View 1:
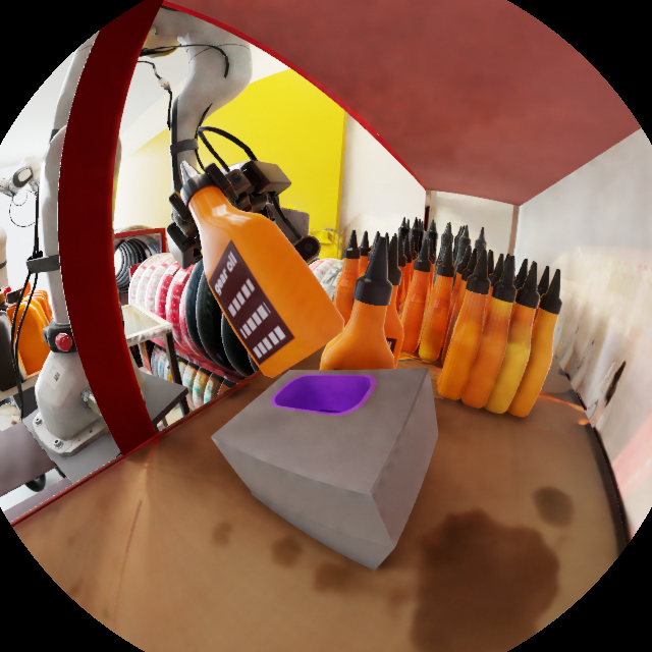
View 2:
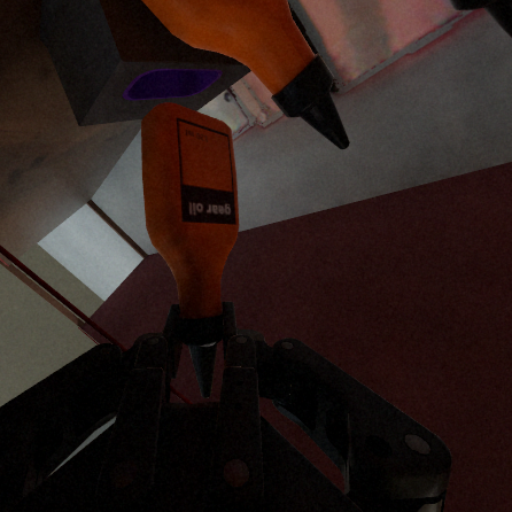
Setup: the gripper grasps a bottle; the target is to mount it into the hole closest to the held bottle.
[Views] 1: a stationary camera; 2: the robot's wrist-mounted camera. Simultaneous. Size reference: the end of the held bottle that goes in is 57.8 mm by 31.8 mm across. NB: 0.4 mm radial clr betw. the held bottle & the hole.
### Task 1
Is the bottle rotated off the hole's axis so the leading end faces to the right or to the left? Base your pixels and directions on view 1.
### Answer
right

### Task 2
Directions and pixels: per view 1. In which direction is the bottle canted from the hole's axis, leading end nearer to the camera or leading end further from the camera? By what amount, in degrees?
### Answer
18° nearer

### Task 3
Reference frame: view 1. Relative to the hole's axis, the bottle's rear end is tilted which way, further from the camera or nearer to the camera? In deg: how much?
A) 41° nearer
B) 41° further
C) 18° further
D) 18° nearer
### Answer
C

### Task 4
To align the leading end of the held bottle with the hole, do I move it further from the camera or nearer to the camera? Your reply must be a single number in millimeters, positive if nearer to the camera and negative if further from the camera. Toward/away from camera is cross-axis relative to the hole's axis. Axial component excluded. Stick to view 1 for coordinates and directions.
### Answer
-0.2

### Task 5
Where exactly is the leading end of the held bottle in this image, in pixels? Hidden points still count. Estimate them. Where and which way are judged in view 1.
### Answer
(305,355)

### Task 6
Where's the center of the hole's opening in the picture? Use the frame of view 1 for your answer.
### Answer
(319,391)

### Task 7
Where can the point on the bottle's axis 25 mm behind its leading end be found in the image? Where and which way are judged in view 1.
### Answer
(279,317)

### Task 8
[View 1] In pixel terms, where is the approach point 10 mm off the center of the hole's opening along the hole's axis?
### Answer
(313,376)

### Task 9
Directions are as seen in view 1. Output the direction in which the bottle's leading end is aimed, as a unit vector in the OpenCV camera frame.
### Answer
[0.57, 0.82, -0.01]

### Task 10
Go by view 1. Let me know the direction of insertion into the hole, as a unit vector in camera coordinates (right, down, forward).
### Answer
[0.32, 0.91, 0.27]

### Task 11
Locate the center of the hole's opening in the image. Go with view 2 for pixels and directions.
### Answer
(175,85)

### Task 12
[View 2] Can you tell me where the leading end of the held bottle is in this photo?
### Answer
(188,122)

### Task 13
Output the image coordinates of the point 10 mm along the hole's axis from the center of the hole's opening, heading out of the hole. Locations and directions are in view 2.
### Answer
(180,101)

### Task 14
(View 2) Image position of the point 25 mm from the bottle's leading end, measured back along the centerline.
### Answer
(190,161)

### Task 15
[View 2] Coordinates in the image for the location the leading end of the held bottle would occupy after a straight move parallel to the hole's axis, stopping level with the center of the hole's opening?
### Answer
(175,85)

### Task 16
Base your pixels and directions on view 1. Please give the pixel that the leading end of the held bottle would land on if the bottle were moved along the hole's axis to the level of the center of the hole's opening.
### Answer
(320,391)
